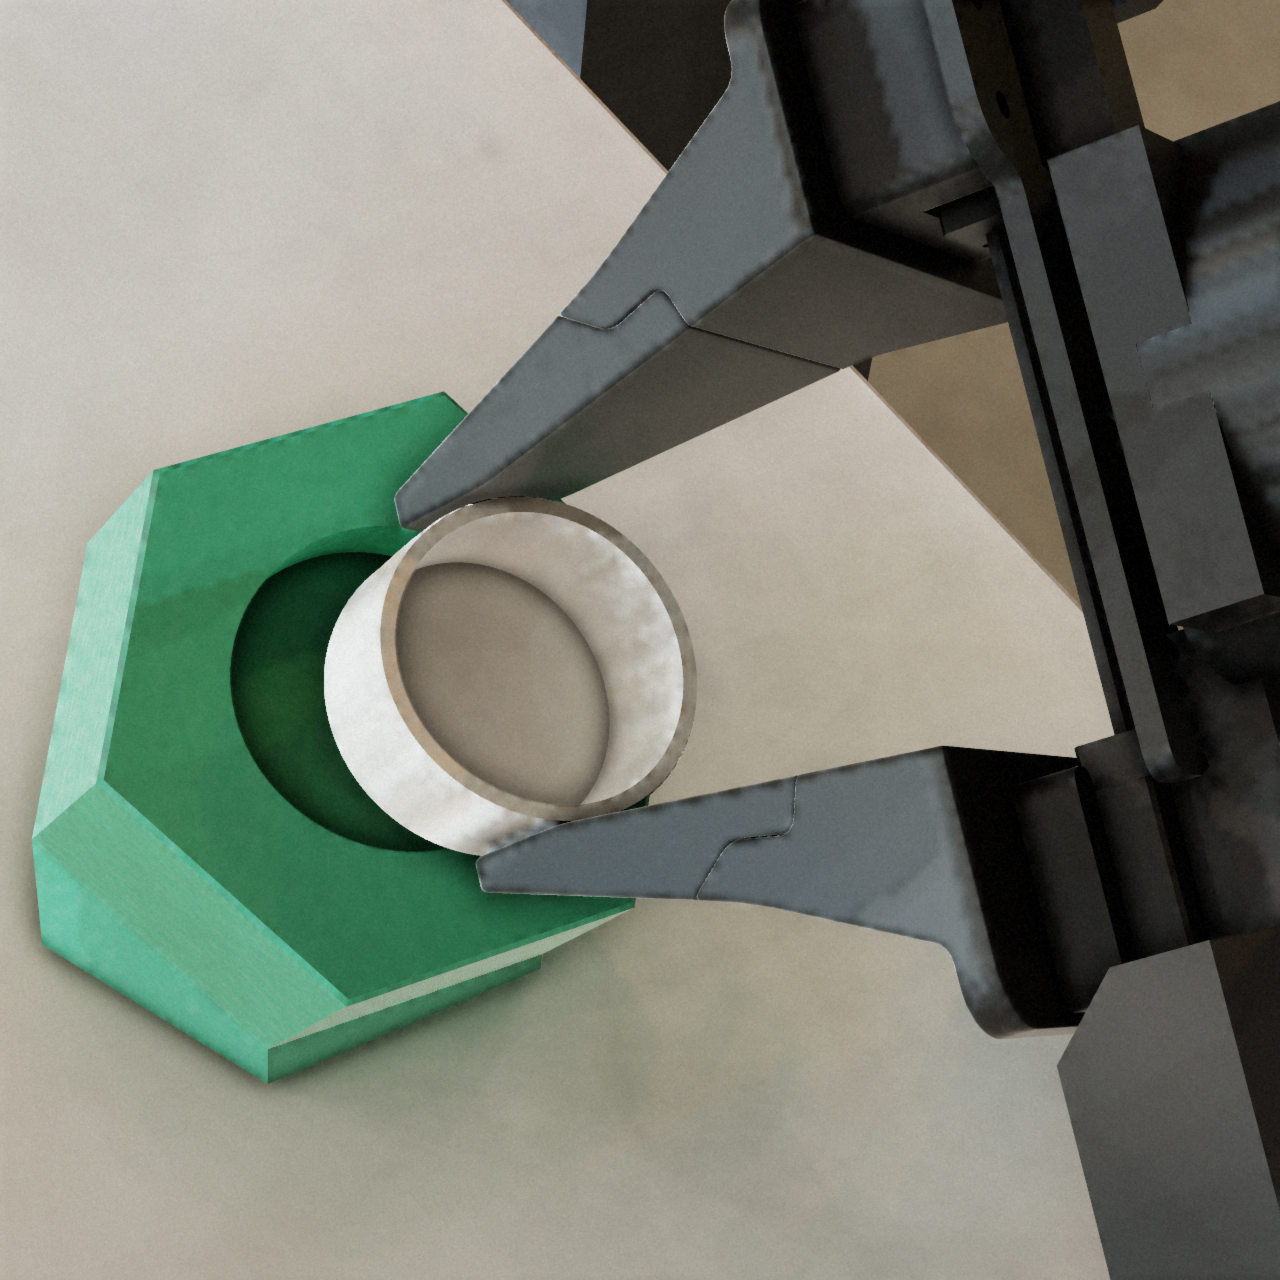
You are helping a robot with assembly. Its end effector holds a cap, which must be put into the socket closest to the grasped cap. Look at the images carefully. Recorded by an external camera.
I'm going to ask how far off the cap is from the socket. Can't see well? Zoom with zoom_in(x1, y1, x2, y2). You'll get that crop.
zoom_in(110, 360, 880, 1130)
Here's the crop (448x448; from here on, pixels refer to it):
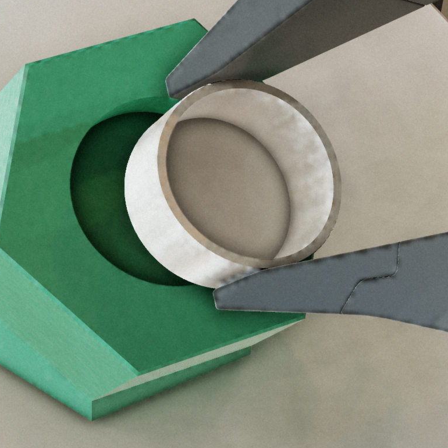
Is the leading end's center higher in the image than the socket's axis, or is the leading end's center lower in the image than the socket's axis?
Lower
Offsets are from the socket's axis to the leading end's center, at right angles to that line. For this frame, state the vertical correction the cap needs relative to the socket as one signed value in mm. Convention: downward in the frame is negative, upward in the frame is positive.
+3.8 mm
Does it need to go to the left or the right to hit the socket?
left
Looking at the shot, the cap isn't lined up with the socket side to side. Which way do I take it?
Left
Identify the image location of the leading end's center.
(209, 201)
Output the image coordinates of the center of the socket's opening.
(167, 191)
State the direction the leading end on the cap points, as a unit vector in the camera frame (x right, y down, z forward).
[-0.46, 0.29, 0.84]
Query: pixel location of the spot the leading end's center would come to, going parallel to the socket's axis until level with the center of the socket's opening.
(193, 212)
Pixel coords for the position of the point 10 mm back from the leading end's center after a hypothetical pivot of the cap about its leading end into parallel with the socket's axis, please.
(226, 189)
